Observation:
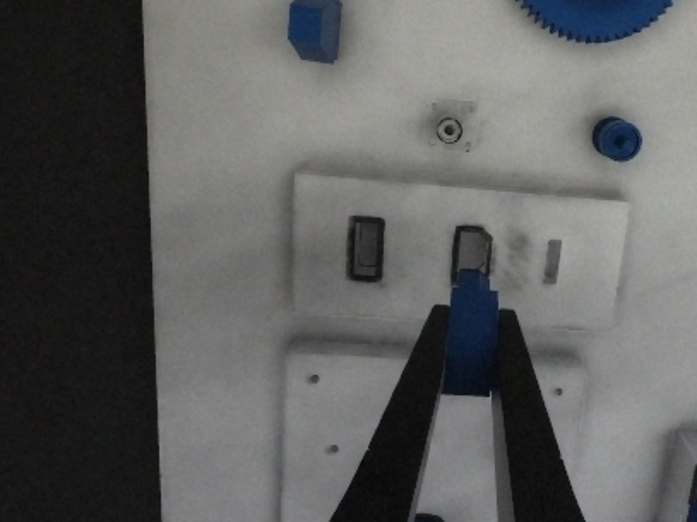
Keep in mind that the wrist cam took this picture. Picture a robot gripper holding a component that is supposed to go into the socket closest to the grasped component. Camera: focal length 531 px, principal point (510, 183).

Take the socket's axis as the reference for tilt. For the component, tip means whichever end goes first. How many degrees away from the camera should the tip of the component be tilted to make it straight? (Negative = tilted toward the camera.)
15°
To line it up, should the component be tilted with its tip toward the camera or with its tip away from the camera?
Tilt it 15° with its tip away from the camera.
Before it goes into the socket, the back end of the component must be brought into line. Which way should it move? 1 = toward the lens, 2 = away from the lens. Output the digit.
1
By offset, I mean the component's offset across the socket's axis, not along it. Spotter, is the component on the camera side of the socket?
Yes
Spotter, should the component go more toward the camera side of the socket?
No
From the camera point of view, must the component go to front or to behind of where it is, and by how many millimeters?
To behind, 2.8 mm
